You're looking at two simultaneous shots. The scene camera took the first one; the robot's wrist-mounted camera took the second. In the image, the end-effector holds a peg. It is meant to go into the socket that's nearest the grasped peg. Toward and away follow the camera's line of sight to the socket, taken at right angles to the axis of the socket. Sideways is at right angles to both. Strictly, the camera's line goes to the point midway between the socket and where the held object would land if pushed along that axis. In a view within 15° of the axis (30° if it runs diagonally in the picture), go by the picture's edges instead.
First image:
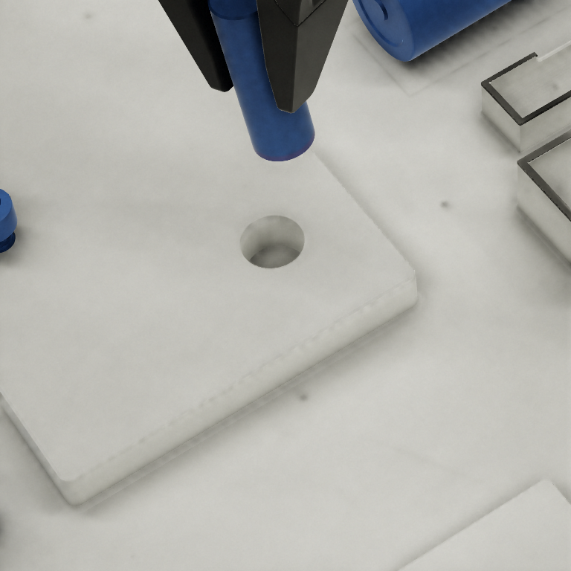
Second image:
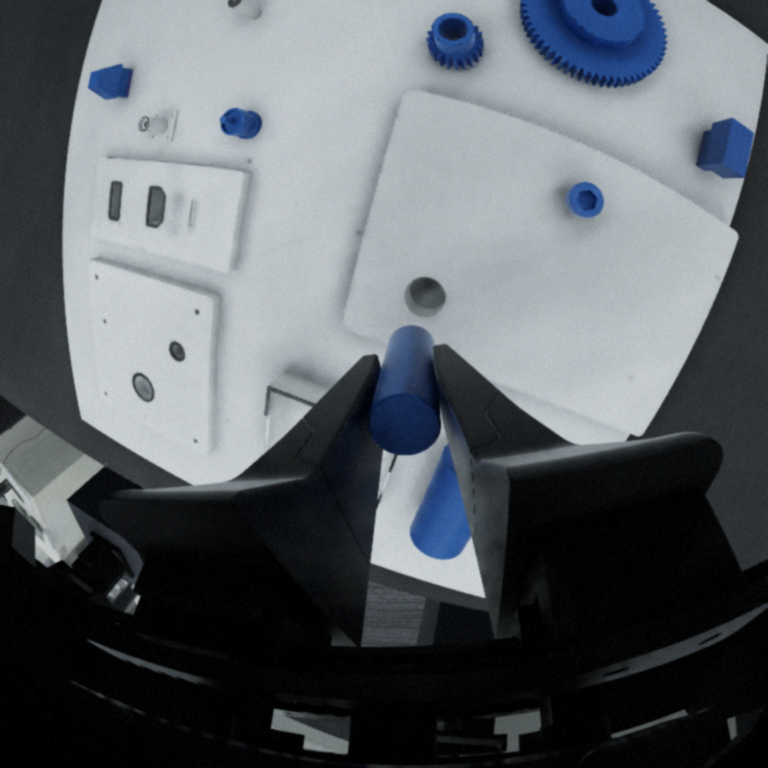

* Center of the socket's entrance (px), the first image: [272, 241]
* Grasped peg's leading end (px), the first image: [284, 139]
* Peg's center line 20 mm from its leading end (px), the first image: [266, 83]
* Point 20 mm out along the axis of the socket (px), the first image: [264, 195]
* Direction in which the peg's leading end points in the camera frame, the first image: [0.21, 0.63, 0.75]
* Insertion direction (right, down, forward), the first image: [0.09, 0.56, 0.82]
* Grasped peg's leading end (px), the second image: [411, 347]
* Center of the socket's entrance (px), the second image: [424, 297]
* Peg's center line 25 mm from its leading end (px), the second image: [409, 378]
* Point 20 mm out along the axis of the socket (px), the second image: [417, 309]
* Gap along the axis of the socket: 33 mm
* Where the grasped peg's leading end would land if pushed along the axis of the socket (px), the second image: [424, 319]
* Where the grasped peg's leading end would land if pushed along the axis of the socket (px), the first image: [295, 217]

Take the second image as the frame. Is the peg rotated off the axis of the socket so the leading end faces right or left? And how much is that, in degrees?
8 degrees left

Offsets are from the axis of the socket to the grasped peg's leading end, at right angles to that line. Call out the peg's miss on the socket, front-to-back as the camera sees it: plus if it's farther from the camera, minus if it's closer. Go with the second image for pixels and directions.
+9 mm

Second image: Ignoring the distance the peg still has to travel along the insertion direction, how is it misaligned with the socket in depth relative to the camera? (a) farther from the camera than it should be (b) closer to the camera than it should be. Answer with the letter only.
a

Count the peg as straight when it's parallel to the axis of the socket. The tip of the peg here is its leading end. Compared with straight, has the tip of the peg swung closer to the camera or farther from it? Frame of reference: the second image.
farther

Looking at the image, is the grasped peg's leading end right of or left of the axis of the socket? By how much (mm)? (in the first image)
7 mm right

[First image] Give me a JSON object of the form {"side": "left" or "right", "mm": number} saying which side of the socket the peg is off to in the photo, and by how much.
{"side": "right", "mm": 7}
